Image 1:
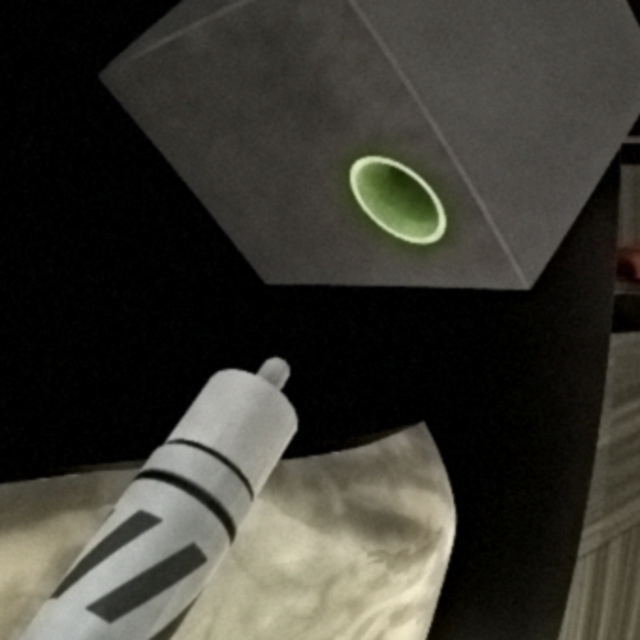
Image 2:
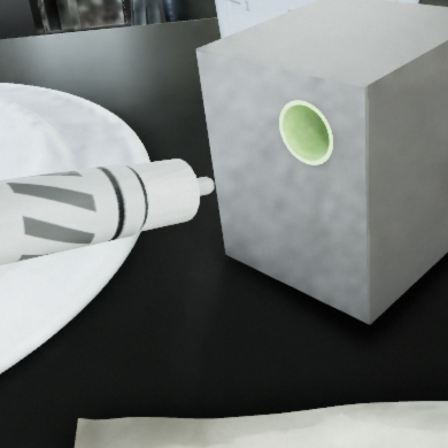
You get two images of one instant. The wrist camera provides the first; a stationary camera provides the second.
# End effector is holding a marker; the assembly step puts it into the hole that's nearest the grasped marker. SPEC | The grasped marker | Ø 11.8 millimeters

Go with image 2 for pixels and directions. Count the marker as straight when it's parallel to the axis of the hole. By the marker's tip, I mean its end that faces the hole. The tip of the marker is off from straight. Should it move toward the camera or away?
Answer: toward
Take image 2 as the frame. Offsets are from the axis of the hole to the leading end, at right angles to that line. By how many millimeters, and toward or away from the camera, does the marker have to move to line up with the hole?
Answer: 1.6 mm away from the camera.
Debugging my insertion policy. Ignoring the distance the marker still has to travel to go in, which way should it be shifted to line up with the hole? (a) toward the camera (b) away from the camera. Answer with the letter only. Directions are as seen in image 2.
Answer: b
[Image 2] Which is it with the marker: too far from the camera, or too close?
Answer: Too close to the camera, 1.6 mm.
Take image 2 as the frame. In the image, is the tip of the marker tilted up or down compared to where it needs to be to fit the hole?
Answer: down
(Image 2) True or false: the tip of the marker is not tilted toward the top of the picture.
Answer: True
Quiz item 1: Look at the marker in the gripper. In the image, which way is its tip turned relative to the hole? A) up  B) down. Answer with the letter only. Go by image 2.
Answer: B
